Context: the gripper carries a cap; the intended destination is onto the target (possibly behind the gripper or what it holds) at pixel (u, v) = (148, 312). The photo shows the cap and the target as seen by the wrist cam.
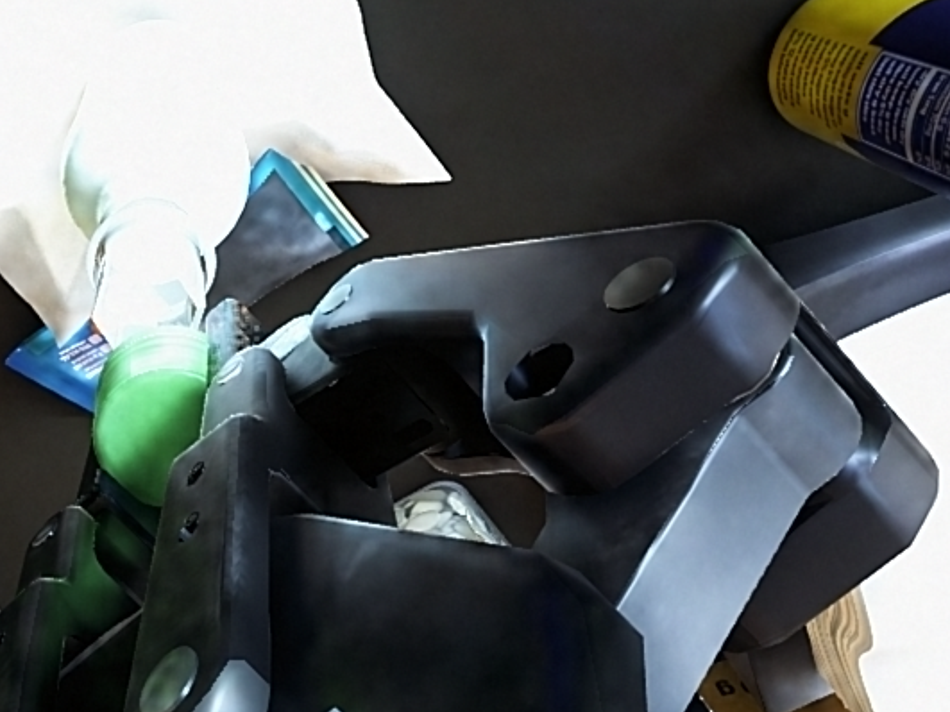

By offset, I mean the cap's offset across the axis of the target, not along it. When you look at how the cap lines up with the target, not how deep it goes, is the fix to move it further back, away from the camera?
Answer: No
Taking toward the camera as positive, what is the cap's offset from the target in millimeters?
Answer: -11.0 mm
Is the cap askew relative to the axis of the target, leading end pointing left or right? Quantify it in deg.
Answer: Left, 0.4°
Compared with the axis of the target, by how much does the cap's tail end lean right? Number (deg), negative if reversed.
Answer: +0.4
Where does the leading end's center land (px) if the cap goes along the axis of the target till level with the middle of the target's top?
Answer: (169, 363)
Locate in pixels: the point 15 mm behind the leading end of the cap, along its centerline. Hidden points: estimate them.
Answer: (170, 434)
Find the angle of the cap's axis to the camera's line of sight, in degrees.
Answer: 26.3°
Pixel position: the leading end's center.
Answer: (169, 392)
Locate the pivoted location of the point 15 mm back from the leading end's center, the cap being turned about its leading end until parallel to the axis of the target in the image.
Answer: (169, 446)
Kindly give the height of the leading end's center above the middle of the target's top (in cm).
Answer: 0.94 cm
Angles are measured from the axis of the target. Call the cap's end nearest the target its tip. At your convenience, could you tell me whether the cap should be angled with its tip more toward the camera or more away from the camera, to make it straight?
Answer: Toward
